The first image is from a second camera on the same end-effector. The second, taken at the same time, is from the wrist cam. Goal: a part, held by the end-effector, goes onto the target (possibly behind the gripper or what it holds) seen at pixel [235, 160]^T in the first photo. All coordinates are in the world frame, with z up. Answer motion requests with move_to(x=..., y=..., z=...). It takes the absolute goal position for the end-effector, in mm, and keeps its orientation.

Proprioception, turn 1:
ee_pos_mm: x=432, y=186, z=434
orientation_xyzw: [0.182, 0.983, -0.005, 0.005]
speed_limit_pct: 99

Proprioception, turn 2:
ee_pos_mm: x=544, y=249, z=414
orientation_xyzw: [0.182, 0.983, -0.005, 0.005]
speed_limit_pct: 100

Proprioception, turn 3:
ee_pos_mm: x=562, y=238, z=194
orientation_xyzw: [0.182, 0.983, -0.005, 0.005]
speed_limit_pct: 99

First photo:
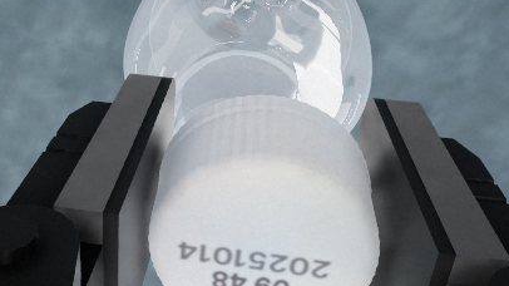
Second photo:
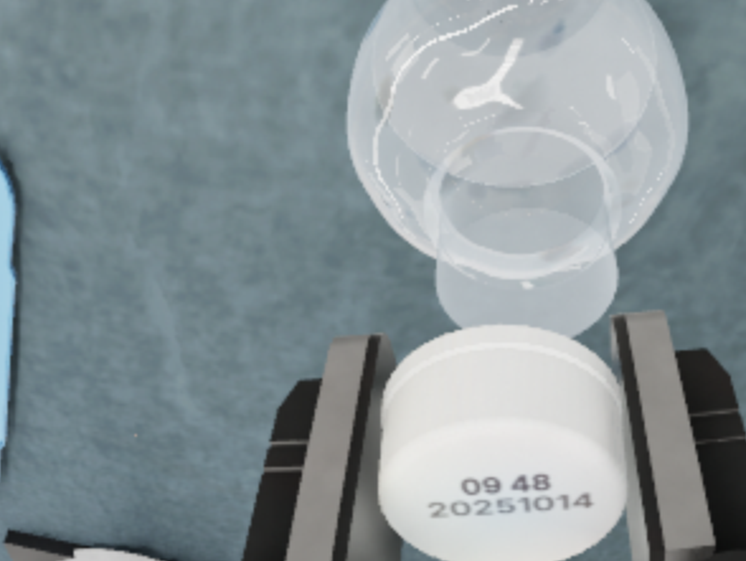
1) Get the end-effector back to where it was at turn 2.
move_to(x=544, y=249, z=414)
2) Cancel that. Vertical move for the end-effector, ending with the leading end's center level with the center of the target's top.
move_to(x=562, y=238, z=177)
